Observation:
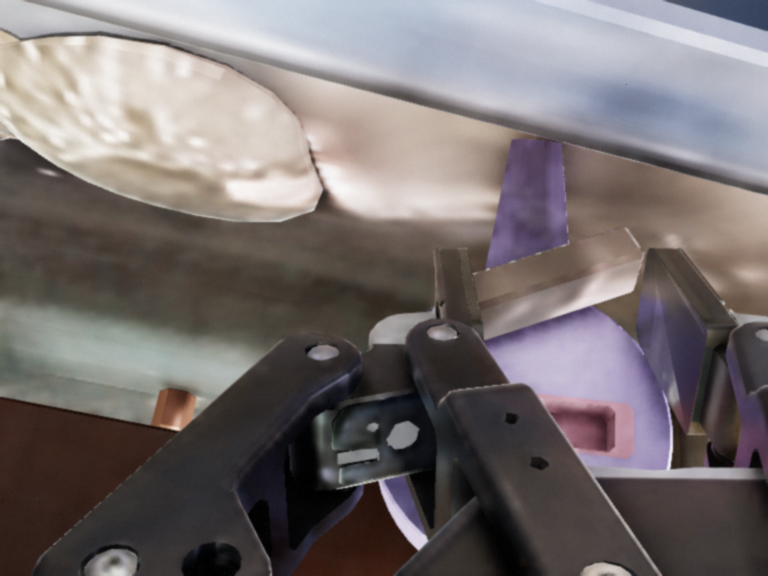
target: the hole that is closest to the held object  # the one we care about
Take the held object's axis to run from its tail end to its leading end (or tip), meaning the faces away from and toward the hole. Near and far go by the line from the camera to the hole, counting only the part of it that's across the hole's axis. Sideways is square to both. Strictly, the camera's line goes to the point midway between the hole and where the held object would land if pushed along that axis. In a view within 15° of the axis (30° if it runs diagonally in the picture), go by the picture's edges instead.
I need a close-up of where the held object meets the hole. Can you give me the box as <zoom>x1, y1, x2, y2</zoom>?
<zoom>308, 110, 768, 570</zoom>
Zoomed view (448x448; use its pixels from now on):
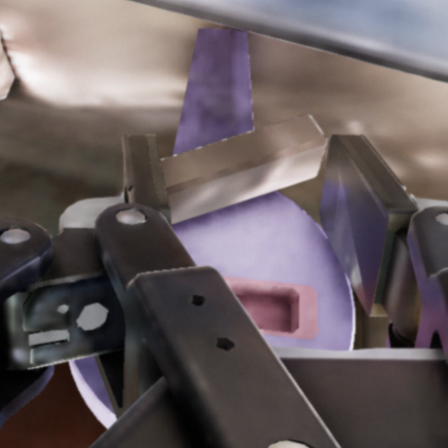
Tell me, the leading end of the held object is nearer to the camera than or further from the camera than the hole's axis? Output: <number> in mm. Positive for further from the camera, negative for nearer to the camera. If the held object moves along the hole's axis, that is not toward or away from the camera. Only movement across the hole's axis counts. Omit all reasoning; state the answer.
+25.5
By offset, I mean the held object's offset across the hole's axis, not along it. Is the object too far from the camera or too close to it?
Too far from the camera, by 25.5 mm.
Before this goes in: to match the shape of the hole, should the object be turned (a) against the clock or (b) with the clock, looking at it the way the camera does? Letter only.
b
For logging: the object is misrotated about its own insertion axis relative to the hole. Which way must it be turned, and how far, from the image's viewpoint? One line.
clockwise 28 degrees
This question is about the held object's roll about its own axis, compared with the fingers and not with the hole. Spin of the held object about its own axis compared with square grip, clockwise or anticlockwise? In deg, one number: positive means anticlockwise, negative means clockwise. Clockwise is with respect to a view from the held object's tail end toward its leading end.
+21
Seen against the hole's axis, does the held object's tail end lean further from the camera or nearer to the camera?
further
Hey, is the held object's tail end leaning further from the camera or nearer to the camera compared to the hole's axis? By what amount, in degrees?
further, 9°
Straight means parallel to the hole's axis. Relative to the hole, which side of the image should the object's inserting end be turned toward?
Left
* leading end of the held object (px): [232, 188]
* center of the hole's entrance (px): [205, 300]
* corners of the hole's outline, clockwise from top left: [115, 268], [299, 288], [298, 333], [110, 311]
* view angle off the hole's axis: 18°
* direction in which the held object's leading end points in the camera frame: [0.04, 0.58, 0.81]
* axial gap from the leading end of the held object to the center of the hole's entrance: 3.6 mm
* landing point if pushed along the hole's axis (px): [230, 195]
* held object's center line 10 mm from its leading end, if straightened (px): [239, 168]
